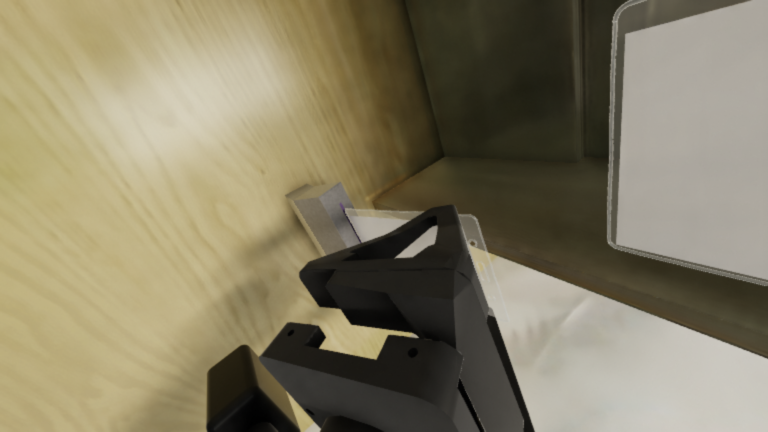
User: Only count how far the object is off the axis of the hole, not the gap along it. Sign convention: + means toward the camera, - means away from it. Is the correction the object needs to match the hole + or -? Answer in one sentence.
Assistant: The correction is -.
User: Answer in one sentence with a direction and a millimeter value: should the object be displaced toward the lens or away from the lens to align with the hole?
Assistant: It should be displaced 3.5 mm away from the lens.
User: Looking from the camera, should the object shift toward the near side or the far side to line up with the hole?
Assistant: Far side
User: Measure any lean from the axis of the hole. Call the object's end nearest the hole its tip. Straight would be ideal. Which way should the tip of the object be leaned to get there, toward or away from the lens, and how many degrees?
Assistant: Toward the lens, 6°
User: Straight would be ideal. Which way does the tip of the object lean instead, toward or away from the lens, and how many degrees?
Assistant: Away from the lens, 6°
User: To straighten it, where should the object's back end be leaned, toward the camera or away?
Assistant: It should be leaned away from the camera.
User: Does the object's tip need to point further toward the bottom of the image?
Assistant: Yes
